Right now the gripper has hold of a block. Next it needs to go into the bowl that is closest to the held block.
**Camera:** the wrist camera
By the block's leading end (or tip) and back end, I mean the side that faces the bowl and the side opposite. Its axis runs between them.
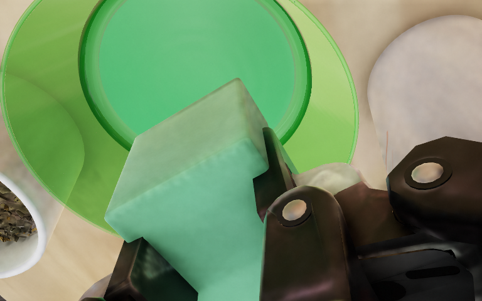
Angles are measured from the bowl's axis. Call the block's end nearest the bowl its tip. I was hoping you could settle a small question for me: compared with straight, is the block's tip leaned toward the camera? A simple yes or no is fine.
No
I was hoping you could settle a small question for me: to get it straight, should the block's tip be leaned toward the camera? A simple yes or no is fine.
Yes
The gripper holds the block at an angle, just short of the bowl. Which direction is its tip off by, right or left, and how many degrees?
Left, 3 degrees
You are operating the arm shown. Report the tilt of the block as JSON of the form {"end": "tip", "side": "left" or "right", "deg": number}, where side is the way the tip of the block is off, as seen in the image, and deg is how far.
{"end": "tip", "side": "left", "deg": 3}
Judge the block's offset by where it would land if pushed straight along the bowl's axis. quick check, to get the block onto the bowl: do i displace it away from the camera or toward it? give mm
toward the camera, 8.3 mm
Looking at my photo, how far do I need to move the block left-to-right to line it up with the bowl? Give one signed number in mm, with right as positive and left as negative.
-24.0 mm
